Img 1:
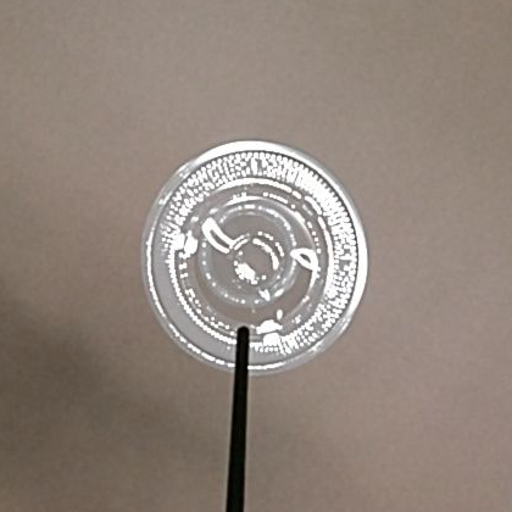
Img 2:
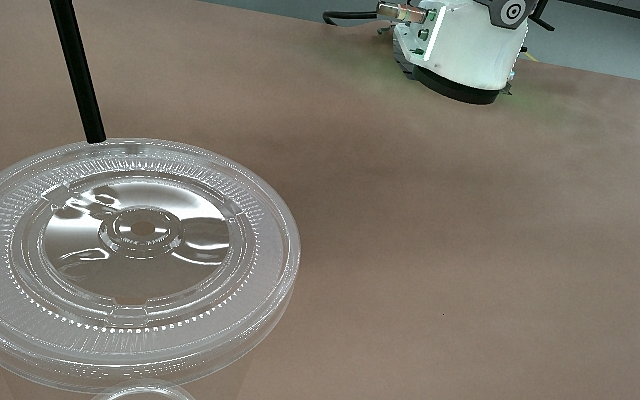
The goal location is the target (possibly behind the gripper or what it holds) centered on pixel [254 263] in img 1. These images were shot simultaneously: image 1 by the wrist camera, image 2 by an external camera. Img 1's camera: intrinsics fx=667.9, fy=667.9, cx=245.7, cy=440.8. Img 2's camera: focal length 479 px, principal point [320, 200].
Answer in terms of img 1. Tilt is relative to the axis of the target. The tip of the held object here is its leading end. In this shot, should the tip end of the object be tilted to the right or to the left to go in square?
It should be tilted to the left.
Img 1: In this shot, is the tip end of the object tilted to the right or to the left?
It's tilted to the right.
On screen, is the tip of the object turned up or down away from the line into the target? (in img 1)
up
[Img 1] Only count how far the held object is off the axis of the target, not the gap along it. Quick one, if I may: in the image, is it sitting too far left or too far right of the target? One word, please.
left
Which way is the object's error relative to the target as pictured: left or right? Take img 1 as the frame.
Left
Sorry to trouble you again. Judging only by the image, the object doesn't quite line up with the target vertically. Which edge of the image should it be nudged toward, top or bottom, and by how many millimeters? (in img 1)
Top, 28.2 mm
